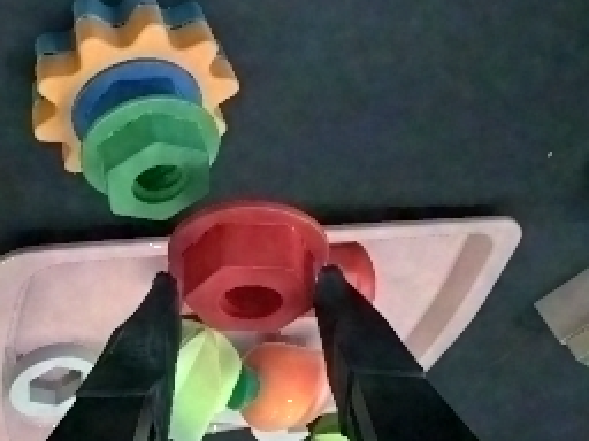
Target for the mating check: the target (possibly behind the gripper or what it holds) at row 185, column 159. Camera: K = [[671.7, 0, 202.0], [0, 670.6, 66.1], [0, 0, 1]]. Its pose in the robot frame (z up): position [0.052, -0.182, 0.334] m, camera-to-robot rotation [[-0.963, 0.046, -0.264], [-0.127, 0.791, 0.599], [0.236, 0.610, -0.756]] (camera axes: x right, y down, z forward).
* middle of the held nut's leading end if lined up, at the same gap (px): [177, 255]
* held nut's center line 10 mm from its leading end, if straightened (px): [261, 288]
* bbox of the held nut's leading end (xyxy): [167, 199, 328, 291]
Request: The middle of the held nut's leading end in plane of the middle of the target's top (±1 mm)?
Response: no
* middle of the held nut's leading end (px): [247, 248]
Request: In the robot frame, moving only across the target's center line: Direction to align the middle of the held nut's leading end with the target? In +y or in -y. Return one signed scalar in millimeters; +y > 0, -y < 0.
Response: -0.6
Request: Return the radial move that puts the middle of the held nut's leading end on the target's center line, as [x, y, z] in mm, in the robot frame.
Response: [15.6, -0.6, 0.0]
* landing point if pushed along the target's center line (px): [223, 180]
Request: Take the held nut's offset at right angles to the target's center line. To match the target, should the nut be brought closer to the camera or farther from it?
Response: Closer
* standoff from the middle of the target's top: 19.8 mm
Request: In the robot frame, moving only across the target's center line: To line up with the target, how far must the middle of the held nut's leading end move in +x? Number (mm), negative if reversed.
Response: 15.6
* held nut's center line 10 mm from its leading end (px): [249, 291]
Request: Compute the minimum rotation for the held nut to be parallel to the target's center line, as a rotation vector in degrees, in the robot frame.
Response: [4, -13, 0]
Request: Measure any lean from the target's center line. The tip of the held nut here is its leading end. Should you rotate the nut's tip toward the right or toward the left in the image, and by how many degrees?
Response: Toward the left, 14°
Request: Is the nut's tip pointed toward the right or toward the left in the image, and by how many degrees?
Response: Toward the right, 14°
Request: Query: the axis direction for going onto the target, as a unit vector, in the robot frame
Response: [0.00, 0.00, -1.00]
